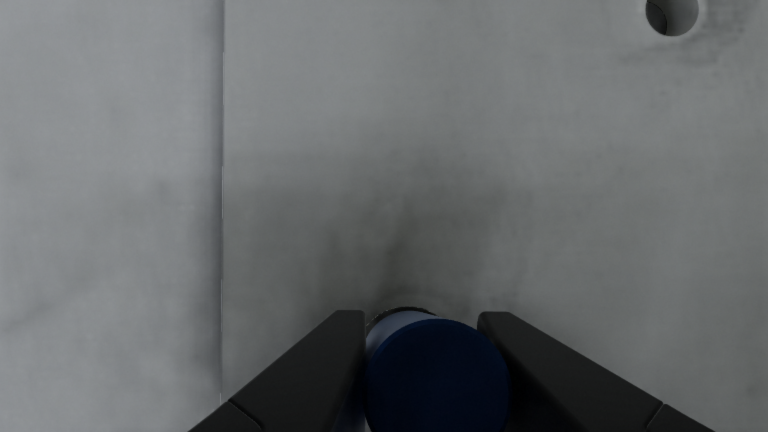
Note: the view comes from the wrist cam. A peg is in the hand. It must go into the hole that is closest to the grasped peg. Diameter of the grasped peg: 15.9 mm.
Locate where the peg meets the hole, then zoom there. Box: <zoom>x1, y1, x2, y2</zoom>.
<zoom>280, 242, 470, 432</zoom>
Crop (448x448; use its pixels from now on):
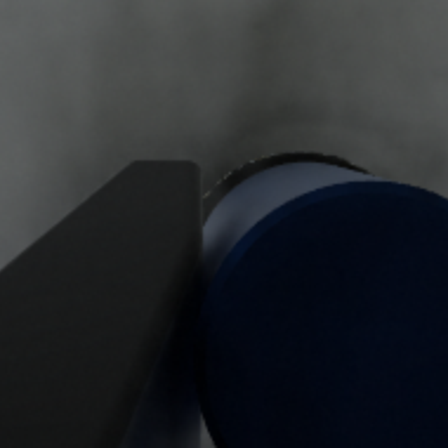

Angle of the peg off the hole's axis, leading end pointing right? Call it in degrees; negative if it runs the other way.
+0.9

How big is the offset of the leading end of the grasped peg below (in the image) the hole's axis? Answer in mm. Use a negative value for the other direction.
-0.2

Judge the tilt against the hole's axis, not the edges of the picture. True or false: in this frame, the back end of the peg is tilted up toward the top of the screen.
True

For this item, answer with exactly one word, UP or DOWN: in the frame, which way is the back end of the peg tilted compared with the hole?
UP
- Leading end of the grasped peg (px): [305, 276]
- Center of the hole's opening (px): [299, 273]
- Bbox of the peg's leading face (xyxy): [191, 161, 419, 392]
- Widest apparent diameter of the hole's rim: 244 px
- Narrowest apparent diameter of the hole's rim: 239 px
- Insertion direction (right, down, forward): [-0.05, -0.03, 1.00]
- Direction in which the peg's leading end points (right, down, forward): [-0.03, 0.10, 0.99]

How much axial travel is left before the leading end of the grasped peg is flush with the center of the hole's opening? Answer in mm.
Hard to tell when looking along the axis: about 0 to 10 mm. A side view would settle it.
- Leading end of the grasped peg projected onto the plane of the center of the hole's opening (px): [303, 270]
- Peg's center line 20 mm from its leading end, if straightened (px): [331, 344]
